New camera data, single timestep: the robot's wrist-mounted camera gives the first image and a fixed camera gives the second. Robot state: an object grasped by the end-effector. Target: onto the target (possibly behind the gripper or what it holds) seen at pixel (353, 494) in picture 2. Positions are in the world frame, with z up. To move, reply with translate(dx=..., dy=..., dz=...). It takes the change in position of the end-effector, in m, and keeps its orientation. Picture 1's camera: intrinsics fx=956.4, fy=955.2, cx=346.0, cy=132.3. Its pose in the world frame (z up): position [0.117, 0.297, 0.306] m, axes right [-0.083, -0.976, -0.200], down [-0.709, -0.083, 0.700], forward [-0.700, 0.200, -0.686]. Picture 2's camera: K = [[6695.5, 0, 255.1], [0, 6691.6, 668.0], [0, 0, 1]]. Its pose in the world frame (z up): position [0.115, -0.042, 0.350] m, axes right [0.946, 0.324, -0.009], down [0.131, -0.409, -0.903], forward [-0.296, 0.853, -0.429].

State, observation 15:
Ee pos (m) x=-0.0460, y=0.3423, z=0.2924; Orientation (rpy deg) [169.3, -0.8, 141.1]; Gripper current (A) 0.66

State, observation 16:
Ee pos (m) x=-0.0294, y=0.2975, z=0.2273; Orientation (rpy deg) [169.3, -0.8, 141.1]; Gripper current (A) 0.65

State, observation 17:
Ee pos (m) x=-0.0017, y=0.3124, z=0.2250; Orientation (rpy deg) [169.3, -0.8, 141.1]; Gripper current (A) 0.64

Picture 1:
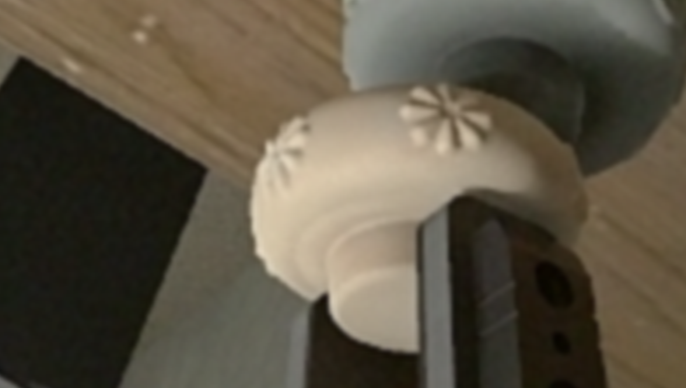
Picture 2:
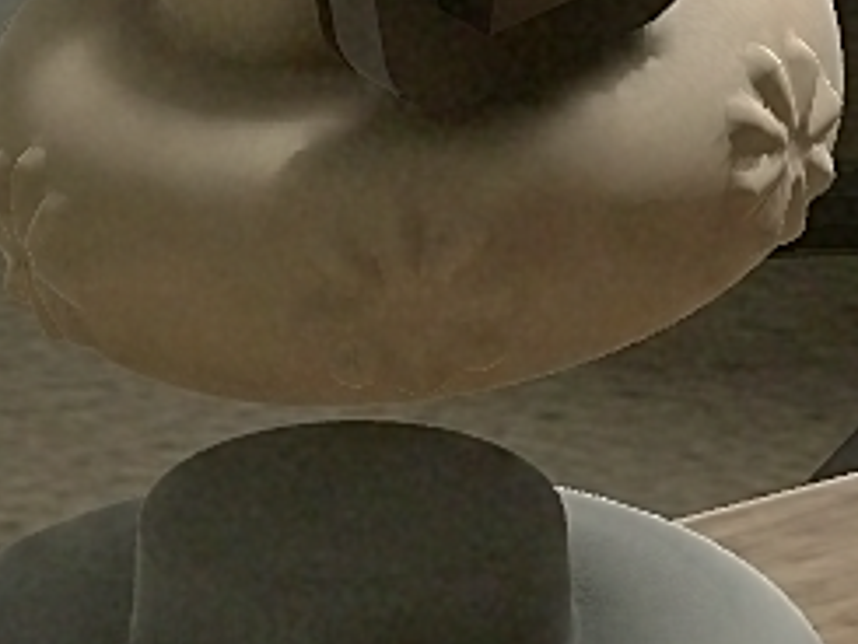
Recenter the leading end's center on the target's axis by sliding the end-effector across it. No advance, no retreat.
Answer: translate(dx=-0.0006, dy=-0.0131, dz=0.0000)

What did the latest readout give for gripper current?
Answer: 0.64 A
